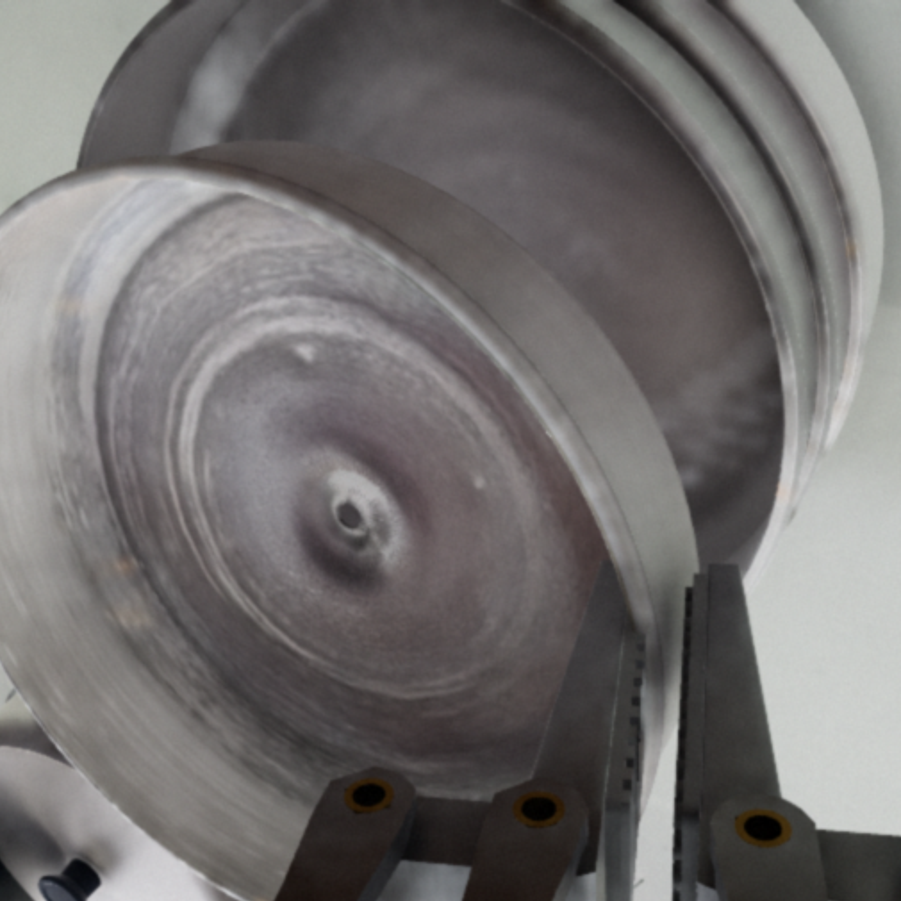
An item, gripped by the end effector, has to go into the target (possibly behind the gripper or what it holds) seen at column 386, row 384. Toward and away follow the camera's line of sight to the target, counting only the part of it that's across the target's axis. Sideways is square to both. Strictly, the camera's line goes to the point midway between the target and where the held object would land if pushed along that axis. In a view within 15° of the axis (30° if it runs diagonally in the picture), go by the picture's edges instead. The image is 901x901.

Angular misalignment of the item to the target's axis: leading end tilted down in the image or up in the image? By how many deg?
Down, 5°

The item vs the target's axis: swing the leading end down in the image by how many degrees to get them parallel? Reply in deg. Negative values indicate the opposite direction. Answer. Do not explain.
-5

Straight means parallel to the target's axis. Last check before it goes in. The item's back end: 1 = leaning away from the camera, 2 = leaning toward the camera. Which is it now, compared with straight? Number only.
2

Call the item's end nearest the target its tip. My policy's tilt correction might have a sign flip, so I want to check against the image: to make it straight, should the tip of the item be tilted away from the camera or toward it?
The tip should be tilted toward the camera.

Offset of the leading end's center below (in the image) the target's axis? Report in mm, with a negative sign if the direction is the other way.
13.3

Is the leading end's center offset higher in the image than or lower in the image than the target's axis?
Lower

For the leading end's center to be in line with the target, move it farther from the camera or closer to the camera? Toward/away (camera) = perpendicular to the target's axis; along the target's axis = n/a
Closer

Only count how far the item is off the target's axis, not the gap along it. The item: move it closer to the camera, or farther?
Closer
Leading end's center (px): (353, 511)
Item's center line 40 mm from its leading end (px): (234, 608)
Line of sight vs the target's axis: 42°
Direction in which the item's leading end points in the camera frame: [0.54, -0.46, 0.70]
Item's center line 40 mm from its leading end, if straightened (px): (240, 629)
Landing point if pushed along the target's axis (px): (379, 485)
